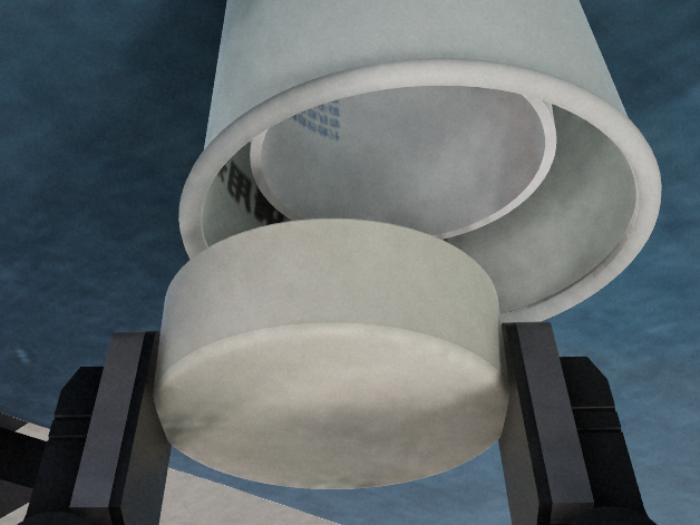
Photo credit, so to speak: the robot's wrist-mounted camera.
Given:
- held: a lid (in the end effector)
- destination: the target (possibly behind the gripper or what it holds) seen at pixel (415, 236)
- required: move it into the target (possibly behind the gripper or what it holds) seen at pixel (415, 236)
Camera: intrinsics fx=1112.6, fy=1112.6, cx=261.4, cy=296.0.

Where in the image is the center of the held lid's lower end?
(329,314)

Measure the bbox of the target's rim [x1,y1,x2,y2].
[197, 89, 639, 340]

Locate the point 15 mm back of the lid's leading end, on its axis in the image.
(330,398)

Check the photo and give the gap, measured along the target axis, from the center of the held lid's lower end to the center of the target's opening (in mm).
8 mm

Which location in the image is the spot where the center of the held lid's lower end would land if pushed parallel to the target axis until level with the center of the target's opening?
(329,273)

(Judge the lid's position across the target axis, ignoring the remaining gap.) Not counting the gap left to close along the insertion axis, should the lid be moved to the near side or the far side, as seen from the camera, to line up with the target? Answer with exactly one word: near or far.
near

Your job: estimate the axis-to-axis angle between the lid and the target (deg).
0.8°
